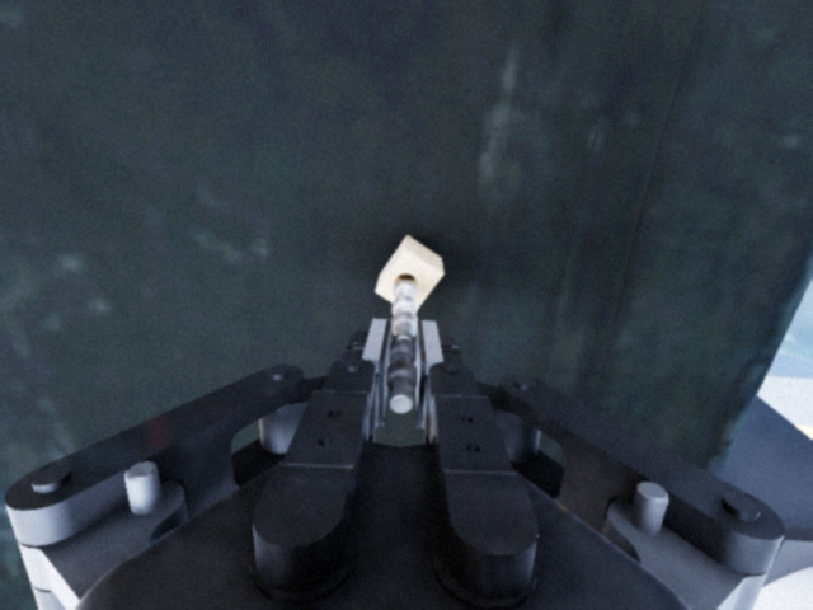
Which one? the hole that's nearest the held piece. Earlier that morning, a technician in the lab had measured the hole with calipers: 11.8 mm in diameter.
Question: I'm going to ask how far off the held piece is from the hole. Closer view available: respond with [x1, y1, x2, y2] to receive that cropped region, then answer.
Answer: [350, 230, 480, 360]
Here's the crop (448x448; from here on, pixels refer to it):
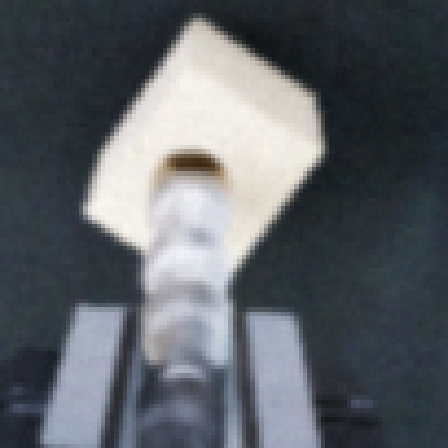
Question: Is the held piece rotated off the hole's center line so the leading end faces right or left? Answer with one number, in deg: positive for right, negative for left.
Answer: -2
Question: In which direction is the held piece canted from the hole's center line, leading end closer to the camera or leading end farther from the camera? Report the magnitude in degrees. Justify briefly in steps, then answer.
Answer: Leading end at (189, 206)
50 mm back along its center line: (180, 418)
If it were straight, that would be at (171, 374)
The difference has a component of 43.5 px farther from the camera
At about 8.5 px/mm, that's 43.5 / 8.5 = 5.1 mm
Its rear end leans asin(5.1 / 50) = 6° that way, so its leading end points closer to the camera
=> Closer, 6 degrees
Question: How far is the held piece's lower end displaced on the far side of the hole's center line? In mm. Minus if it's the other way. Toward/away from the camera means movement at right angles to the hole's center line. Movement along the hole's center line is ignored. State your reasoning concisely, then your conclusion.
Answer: Leading end at (189, 206), hole at (191, 190)
Gap along the axis ≈ 4.6 mm
Pushed straight in, it lands at (190, 194)
Its miss has a component of 3.7 px farther from the camera
Scale that way ≈ 6.83 px/mm
Offset = 3.7 / 6.83 = 0.5 mm
=> +0.5
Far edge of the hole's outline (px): (186, 230)
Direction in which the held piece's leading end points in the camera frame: [0.02, -0.48, 0.88]
